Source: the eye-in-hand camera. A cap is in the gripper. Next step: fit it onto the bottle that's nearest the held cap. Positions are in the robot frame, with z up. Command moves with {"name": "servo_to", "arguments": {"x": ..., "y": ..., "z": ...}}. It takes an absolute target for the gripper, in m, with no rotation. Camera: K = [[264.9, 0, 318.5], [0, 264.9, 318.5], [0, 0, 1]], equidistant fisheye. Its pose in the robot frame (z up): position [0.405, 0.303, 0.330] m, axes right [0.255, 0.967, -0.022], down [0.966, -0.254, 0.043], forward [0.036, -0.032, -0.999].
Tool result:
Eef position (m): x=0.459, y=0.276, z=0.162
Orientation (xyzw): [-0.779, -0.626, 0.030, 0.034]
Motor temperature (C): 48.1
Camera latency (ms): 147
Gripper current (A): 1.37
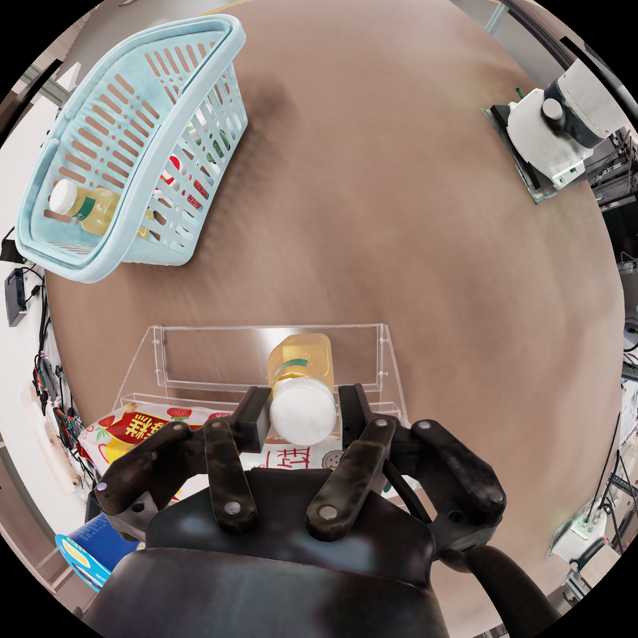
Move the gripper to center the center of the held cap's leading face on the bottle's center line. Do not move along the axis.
{"name": "servo_to", "arguments": {"x": 0.457, "y": 0.267, "z": 0.162}}
